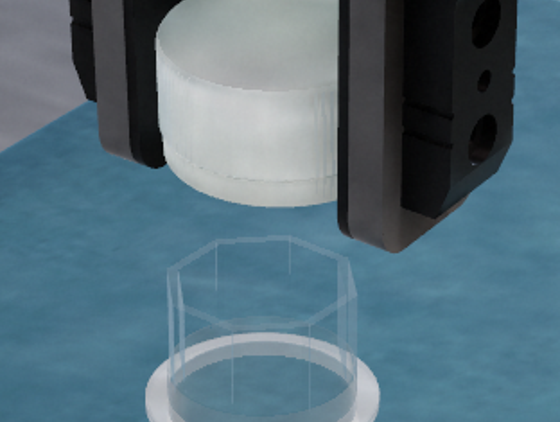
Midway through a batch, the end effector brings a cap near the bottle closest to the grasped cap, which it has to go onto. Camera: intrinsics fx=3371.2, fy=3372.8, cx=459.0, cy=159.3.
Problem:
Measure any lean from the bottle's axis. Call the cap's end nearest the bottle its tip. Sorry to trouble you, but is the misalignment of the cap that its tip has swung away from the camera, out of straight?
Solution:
Yes
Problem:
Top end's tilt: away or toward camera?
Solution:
toward
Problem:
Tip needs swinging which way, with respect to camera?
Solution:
Toward the camera.
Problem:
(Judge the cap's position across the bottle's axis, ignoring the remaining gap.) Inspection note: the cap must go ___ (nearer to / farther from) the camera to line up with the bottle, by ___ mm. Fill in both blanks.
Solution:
Farther from, 7.2 mm
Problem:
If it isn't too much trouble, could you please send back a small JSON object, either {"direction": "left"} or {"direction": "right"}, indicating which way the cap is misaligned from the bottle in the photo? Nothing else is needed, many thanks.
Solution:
{"direction": "right"}
